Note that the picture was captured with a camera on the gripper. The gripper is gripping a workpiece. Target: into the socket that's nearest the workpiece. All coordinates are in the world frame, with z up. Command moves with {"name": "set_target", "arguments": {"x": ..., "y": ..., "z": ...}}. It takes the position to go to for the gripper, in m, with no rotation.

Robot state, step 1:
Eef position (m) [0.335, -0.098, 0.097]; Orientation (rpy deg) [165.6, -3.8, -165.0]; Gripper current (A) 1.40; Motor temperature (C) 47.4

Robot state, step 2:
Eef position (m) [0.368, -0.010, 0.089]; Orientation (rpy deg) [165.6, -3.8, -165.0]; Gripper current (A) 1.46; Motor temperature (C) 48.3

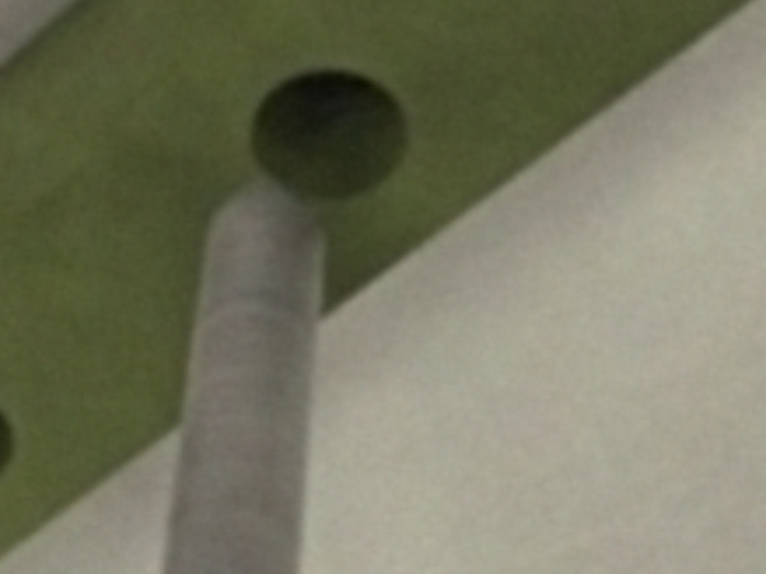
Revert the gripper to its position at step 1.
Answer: {"name": "set_target", "arguments": {"x": 0.335, "y": -0.098, "z": 0.097}}

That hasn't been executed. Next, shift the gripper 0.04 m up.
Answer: {"name": "set_target", "arguments": {"x": 0.368, "y": -0.010, "z": 0.129}}
